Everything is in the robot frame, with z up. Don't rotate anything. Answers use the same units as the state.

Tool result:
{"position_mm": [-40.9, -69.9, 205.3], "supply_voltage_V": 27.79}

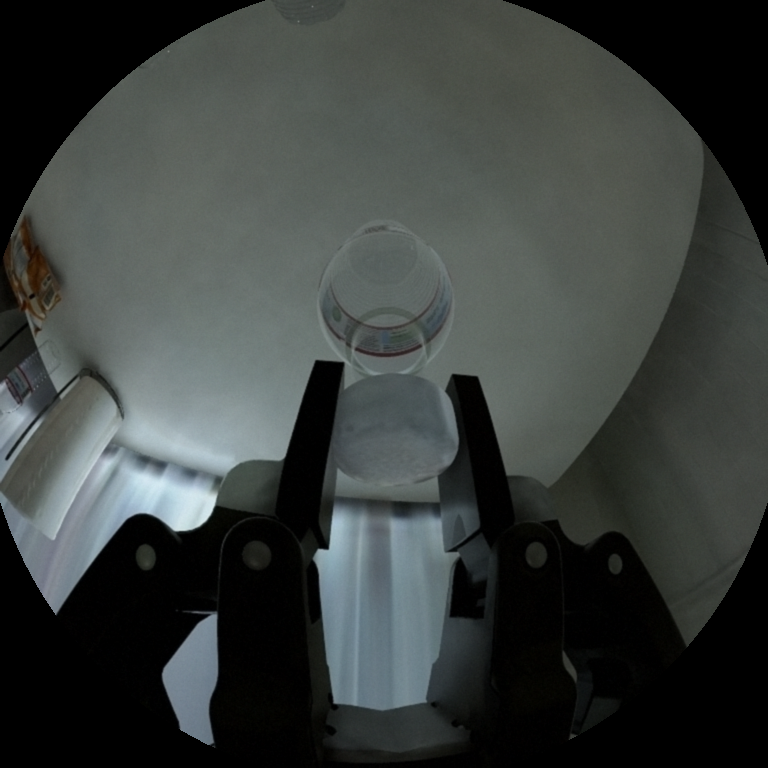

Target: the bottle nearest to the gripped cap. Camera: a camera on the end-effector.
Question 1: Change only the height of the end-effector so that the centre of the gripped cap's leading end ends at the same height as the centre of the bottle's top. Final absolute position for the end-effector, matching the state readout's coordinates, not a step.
[-40.9, -69.9, 185.1]
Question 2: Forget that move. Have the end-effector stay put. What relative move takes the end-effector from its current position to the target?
[0.0, 0.0, 0.0]
